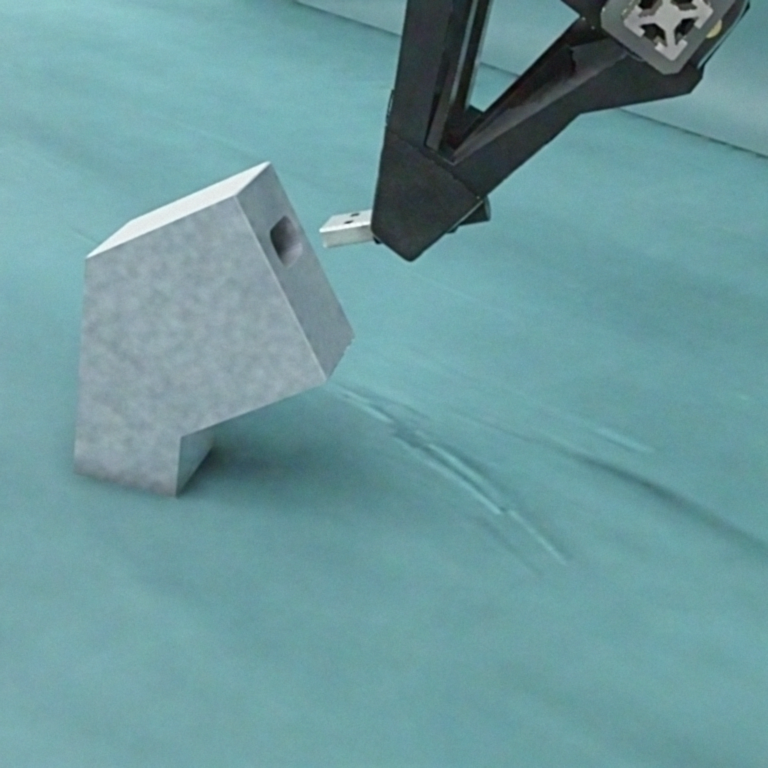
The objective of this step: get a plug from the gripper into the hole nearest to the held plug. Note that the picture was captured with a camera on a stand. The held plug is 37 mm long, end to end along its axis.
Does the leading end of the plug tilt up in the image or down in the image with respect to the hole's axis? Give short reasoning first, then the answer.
Leading end at (328, 232)
30 mm back along its center line: (457, 211)
If it were straight, that would be at (448, 183)
The difference has a component of 29.9 px down in the image
At about 4.57 px/mm, that's 29.9 / 4.57 = 6.5 mm
Its rear end leans asin(6.5 / 30) = 13° that way, so its leading end points up in the image
Answer: Up
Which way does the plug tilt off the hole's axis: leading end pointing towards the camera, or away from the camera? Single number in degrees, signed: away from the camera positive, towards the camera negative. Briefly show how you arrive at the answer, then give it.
If it were straight, the plug would be seen about 70° from end-on
It's seen about 73° from end-on
Its rear end leans 73 - 70 = 3° away from the camera, so its leading end points towards the camera
Answer: -3
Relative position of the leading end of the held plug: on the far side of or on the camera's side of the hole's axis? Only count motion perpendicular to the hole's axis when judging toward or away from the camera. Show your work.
Leading end at (328, 232), hole at (286, 241)
Gap along the axis ≈ 13.9 mm
Pushed straight in, it lands at (276, 253)
Its miss has a component of 14.2 px towards the camera
Scale that way ≈ 1.6 px/mm
Offset = 14.2 / 1.6 = 8.9 mm
Answer: Camera's side
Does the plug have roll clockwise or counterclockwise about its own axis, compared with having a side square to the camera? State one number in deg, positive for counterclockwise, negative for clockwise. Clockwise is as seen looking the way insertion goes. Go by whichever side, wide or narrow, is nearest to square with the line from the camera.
14
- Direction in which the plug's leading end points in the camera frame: [-0.95, 0.12, 0.28]
